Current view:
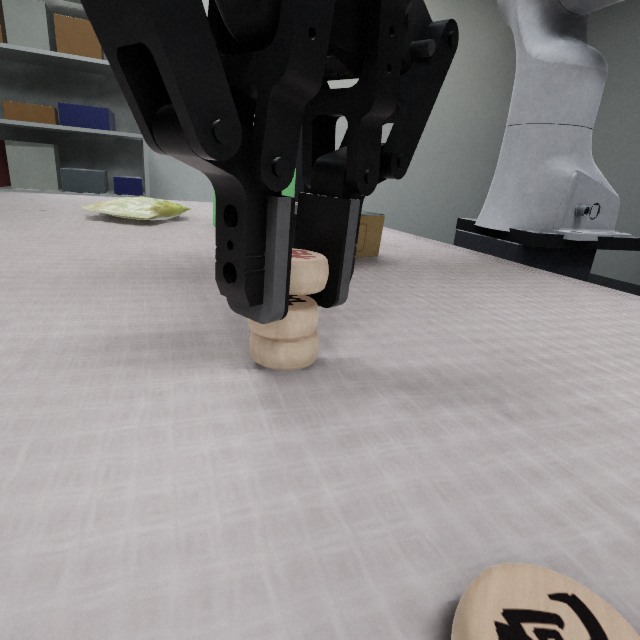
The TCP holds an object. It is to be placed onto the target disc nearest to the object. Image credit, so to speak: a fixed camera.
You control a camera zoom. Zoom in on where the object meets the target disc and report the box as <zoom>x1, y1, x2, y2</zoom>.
<zoom>250, 220, 380, 350</zoom>
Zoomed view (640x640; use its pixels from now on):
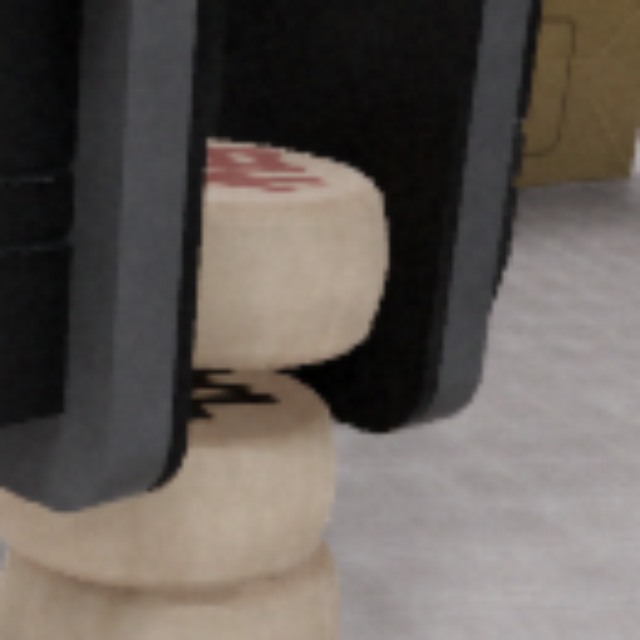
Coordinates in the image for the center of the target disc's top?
(166, 390)
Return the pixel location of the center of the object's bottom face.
(199, 324)
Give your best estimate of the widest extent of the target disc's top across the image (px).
332
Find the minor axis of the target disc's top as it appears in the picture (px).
95
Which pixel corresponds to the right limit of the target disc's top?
(332, 400)
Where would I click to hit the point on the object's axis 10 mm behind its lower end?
(209, 179)
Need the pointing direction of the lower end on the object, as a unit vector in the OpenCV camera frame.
[-0.09, 0.94, 0.34]
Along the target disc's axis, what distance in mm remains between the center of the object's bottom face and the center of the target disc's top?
5.3 mm
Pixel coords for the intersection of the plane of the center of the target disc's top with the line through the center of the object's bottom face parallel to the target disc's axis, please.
(194, 398)
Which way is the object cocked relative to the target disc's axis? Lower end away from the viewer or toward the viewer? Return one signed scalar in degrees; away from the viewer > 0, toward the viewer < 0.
1
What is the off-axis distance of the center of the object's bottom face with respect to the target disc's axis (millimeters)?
2.5
